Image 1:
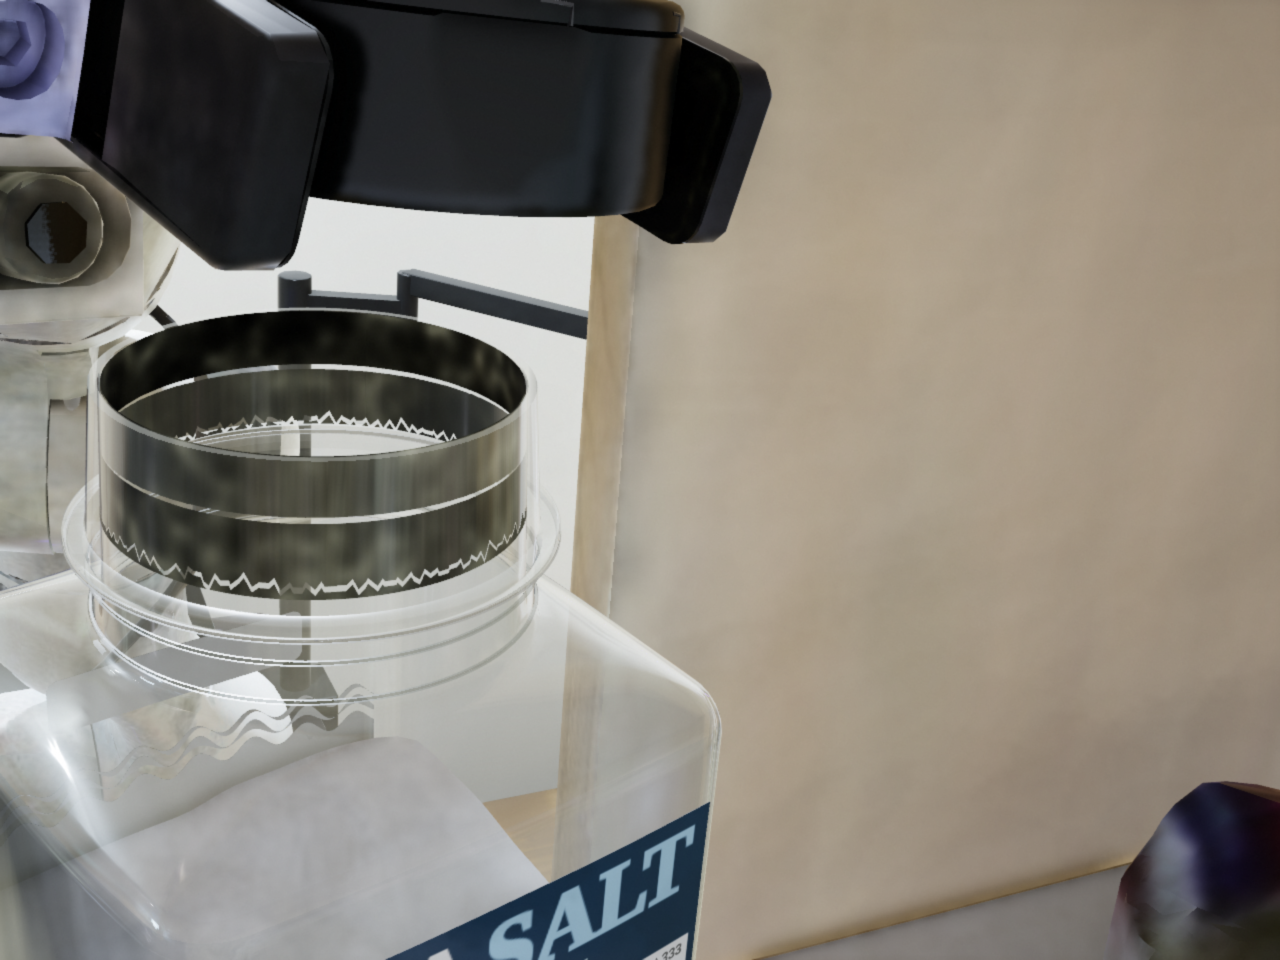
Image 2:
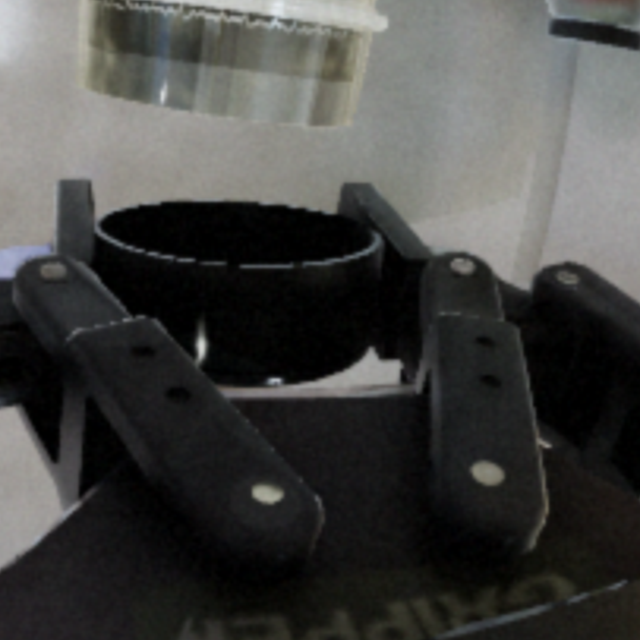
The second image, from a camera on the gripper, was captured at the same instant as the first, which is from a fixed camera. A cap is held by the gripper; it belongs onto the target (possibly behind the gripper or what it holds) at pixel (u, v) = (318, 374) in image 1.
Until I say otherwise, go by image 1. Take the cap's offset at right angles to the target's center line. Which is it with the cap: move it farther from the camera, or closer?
Move it closer to the camera, 1.8 mm.
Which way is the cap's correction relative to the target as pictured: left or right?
Left
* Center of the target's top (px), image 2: (214, 102)
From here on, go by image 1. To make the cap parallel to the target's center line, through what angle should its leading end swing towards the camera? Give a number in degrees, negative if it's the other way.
-5
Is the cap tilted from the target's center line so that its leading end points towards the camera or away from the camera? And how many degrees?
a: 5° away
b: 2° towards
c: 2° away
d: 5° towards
d
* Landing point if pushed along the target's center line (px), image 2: (256, 105)
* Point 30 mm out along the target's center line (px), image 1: (317, 100)
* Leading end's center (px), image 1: (408, 170)
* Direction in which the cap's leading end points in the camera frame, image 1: [-0.12, 0.95, 0.30]
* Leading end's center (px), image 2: (237, 227)
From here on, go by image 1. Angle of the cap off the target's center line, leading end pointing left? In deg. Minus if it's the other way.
3
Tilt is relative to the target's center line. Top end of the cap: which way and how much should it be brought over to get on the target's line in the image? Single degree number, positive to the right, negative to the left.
-3°
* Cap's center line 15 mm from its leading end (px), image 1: (419, 25)
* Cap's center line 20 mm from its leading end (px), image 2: (229, 329)
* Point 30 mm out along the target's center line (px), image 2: (188, 267)
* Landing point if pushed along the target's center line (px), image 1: (404, 370)
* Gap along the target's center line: 22.8 mm
